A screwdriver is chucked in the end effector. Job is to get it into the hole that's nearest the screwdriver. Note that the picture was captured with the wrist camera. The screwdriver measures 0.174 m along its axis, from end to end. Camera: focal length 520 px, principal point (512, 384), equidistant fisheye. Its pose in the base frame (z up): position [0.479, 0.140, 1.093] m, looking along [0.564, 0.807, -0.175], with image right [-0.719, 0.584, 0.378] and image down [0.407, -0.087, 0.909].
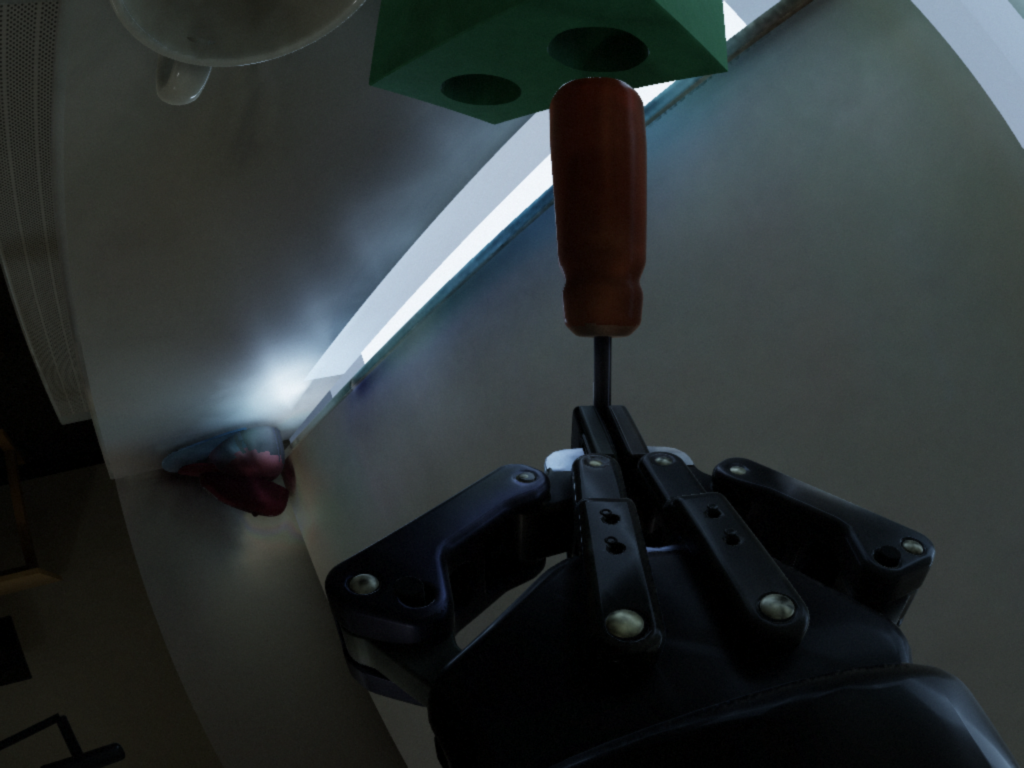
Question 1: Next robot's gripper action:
Tilt the screwdriver's rear end 4° left and 5° away from the camera, pivoting on its leading end. Shift the screwdriver 5.4 mm away from the camera. Then push it straight in.
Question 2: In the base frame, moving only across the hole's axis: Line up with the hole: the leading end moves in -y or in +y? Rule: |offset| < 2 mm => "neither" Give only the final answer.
+y
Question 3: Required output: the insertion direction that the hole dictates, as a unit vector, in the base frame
[-0.52, 0.00, -0.85]
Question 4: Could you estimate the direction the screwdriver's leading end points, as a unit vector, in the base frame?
[-0.43, 0.05, -0.90]
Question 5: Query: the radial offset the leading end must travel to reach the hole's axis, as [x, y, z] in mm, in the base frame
[1.7, 5.0, -1.1]
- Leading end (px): (595, 95)
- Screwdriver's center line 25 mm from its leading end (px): (598, 158)
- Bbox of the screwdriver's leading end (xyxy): [552, 74, 639, 114]
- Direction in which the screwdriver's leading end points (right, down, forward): [0.00, -1.00, -0.04]
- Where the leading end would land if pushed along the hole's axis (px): (596, 44)
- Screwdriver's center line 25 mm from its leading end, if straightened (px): (593, 160)
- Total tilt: 7°
